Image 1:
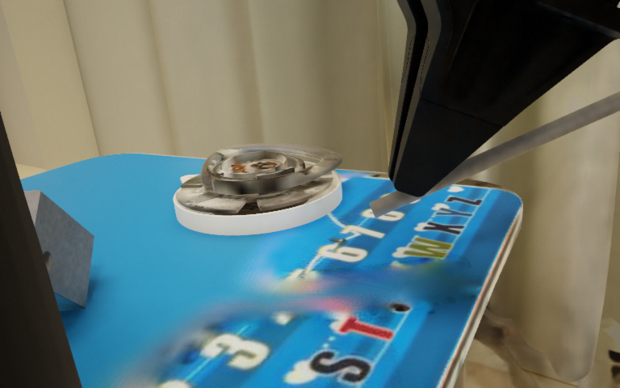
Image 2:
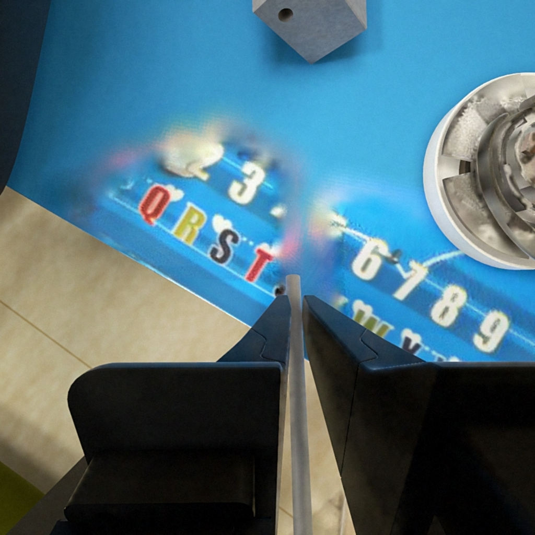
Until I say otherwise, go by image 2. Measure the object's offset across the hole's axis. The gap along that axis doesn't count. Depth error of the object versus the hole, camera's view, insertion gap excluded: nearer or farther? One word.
nearer
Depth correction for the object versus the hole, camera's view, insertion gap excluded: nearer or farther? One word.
farther
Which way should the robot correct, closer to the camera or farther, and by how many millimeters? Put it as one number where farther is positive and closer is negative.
+8.3 mm
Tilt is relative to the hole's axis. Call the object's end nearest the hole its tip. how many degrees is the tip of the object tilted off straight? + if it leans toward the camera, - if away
-21°
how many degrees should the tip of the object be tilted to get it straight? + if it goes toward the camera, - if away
+21°
